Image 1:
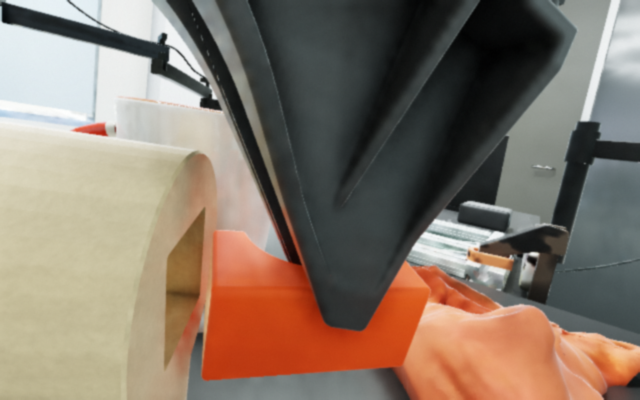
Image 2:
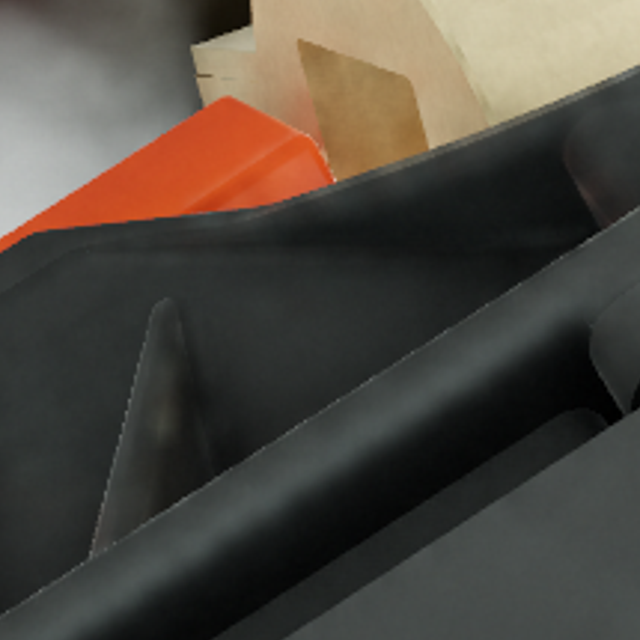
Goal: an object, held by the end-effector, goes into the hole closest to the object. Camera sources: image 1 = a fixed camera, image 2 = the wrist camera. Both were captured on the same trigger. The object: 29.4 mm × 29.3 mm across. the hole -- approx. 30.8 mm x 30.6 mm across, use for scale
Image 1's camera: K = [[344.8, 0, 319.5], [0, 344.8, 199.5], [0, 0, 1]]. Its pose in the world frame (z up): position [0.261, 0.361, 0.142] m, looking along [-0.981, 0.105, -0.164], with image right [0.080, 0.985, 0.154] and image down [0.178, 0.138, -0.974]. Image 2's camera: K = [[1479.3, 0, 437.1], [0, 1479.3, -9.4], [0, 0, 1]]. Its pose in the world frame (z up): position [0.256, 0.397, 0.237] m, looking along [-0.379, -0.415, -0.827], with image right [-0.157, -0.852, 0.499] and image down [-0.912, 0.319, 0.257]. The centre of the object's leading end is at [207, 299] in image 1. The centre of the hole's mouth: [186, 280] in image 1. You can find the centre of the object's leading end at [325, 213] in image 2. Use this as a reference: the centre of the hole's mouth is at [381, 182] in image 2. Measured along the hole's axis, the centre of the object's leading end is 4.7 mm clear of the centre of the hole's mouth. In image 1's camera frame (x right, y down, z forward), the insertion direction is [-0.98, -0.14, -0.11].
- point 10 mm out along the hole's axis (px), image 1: [226, 285]
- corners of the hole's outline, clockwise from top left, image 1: [205, 205], [199, 295], [163, 374], [166, 257]
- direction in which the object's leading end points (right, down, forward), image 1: [-0.94, -0.09, -0.32]
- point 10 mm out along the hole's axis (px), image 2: [302, 216]
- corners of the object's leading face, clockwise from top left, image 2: [227, 89], [311, 131], [433, 350], [336, 280]
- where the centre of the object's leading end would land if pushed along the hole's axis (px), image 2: [360, 197]
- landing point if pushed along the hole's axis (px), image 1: [190, 297]

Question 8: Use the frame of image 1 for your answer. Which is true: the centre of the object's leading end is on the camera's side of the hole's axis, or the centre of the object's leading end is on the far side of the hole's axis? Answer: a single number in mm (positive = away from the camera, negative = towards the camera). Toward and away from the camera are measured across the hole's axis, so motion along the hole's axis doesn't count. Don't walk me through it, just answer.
7.8

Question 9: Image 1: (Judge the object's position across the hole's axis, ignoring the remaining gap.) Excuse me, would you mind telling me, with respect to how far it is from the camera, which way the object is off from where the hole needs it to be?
Too far from the camera

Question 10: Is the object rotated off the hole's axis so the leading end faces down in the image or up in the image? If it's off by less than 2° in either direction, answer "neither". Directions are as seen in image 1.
down

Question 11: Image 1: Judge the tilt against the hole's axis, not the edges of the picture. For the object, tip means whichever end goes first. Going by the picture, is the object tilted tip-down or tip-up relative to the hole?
tip-down

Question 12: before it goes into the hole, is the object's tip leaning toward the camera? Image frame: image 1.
yes

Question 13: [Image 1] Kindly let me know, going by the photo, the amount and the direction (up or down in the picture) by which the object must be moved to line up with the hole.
Up, 4.2 mm

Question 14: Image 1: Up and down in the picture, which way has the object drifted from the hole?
Down
